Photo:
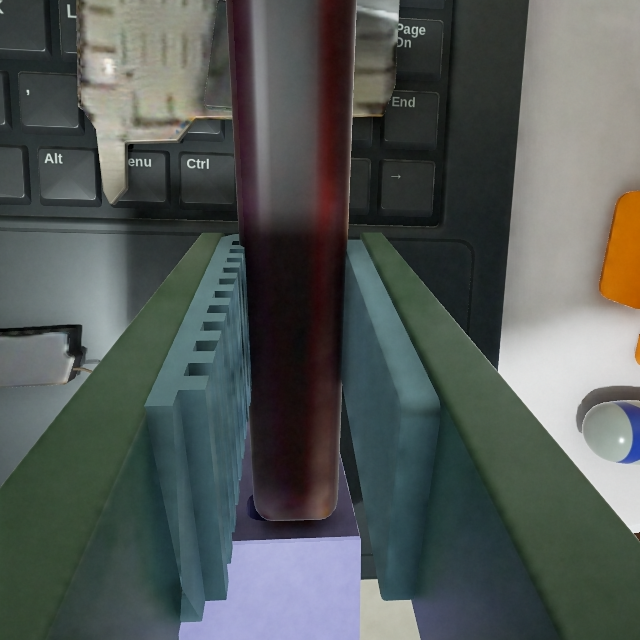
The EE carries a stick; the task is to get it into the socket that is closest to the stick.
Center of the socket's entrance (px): x=288, y=503
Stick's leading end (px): x=296, y=507
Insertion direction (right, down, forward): [0.00, 0.99, 0.17]
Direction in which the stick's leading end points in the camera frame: [-0.01, 0.91, 0.41]
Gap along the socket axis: 2.0 mm
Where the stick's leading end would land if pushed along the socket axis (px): x=296, y=517
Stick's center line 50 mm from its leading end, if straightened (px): x=294, y=252
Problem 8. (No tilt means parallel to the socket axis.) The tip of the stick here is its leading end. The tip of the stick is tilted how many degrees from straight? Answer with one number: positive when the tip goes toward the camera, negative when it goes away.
-15°
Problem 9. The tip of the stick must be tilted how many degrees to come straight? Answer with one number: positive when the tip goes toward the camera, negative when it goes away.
+15°
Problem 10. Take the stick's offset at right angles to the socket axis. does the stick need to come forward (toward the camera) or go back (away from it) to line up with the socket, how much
back, 5.1 mm
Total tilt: 15 degrees
